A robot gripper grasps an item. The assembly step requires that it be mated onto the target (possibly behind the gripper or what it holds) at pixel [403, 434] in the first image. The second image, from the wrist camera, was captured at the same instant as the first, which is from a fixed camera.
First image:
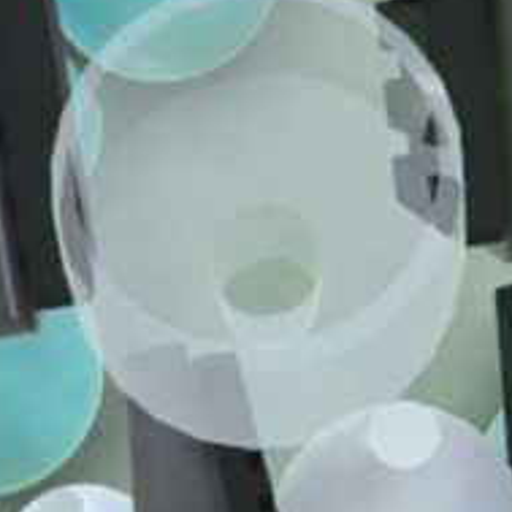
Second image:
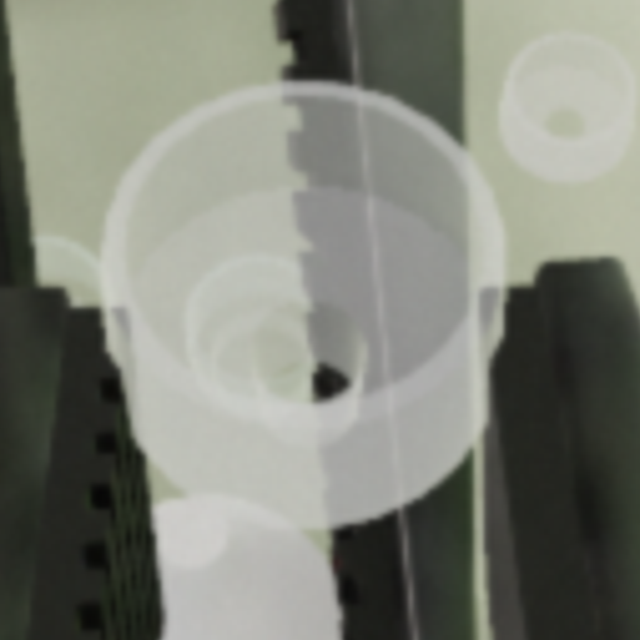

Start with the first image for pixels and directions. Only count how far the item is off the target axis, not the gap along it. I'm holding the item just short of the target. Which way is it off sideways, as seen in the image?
Left.

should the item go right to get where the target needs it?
yes

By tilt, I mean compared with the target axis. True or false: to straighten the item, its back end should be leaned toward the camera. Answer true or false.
false
